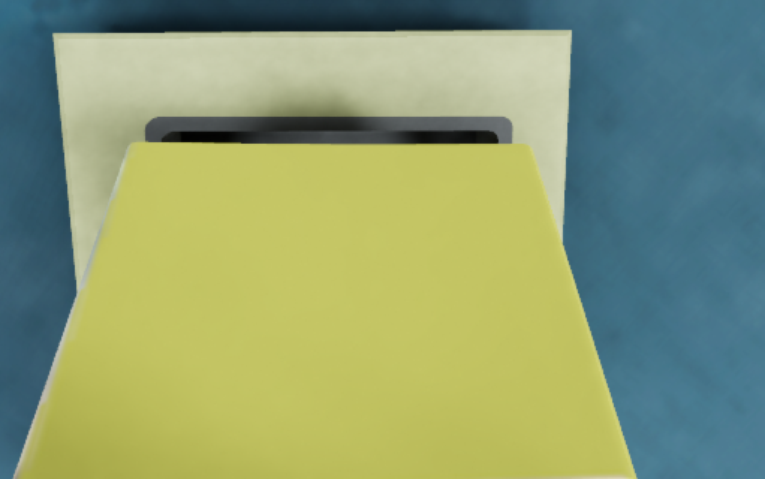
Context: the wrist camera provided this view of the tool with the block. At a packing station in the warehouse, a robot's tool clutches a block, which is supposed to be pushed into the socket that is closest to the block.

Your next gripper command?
Tilt the block's rear end 2° right and 28° closer to the camera, pivoting on its leading end. Shift the block 0.77 cm farther from the camera. Then push it straight in.

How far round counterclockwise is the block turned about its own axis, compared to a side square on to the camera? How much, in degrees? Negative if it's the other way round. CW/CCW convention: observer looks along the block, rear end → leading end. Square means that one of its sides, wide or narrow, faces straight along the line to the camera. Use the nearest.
1

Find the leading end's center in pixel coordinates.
(333, 280)

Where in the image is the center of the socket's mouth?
(334, 290)

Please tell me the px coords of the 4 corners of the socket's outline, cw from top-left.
(159, 132), (498, 127), (491, 431), (180, 443)

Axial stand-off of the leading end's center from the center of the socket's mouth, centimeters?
1.87 cm

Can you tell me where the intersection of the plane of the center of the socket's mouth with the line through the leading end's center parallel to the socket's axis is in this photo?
(331, 257)

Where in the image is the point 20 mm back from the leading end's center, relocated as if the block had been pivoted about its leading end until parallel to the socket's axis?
(334, 312)

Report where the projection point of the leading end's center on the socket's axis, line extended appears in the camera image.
(336, 316)

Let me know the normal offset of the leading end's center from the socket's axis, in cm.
0.77

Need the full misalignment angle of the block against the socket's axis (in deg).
28
